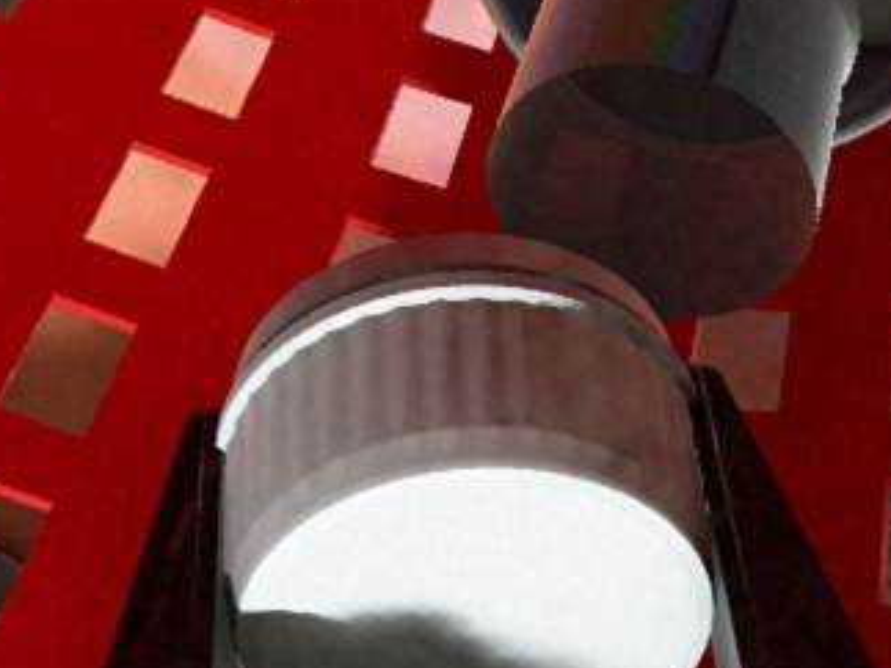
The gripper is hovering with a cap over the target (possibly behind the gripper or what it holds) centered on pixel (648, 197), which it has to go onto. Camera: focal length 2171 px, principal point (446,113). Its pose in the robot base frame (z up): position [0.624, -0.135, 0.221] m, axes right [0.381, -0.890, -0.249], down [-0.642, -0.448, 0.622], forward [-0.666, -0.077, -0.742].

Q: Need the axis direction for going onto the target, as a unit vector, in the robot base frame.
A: [0.00, 0.00, -1.00]
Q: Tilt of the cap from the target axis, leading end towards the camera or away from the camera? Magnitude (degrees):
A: 5° away
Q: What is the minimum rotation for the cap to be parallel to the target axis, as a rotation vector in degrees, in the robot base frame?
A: [-16, -8, 0]
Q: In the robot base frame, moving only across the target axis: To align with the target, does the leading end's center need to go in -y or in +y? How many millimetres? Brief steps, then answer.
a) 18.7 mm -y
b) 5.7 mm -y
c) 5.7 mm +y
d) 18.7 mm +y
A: Move right ≈ 8.1 mm, along [0.22, -0.98, 0.00]
Move away from the camera ≈ -10.3 mm, along [-0.98, -0.22, 0.00]
y: 8.1 × -0.98 + -10.3 × -0.22 = -5.7 mm
=> b
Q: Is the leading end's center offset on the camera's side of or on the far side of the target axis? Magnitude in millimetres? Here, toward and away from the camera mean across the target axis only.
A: 10.3 mm to the far side
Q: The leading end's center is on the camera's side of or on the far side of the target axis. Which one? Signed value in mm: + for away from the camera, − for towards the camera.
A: 10.3
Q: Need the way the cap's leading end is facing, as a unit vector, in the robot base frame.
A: [-0.15, 0.27, -0.95]
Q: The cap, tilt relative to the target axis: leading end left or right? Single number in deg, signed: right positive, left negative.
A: -17
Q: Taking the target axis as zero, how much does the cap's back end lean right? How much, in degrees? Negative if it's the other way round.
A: 17
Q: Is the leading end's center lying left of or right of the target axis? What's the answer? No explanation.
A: Left
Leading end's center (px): (455,396)
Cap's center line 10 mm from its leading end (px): (465,515)
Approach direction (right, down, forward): [0.25, -0.62, 0.74]
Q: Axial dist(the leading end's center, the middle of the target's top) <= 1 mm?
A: No
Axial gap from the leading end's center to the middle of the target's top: 12.2 mm
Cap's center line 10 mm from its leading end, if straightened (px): (414,514)
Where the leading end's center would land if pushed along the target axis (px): (499,267)
